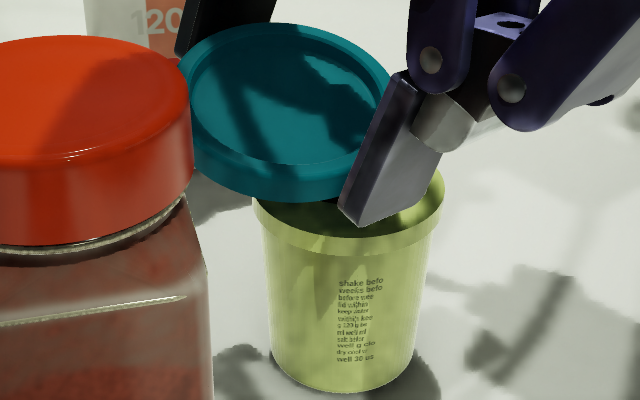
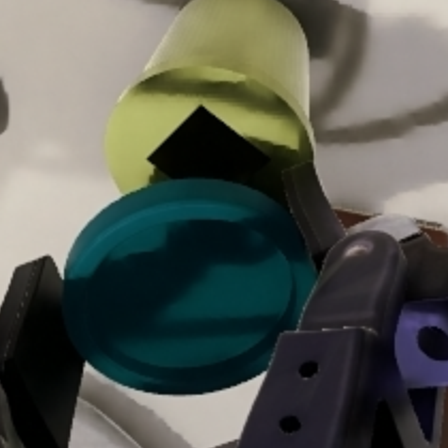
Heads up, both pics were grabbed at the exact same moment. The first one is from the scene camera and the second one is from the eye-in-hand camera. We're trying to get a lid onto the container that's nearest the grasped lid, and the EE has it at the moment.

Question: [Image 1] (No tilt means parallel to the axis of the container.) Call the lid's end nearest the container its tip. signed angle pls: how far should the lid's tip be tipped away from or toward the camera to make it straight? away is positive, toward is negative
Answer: -14.0°

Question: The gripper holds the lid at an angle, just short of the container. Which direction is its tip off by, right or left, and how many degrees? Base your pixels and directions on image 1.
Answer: Left, 6.3 degrees

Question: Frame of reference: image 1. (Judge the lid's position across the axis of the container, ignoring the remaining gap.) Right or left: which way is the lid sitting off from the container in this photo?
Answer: left

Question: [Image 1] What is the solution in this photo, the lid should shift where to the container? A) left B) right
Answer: B

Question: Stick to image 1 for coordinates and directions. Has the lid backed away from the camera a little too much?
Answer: No

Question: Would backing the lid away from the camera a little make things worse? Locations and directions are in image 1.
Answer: No
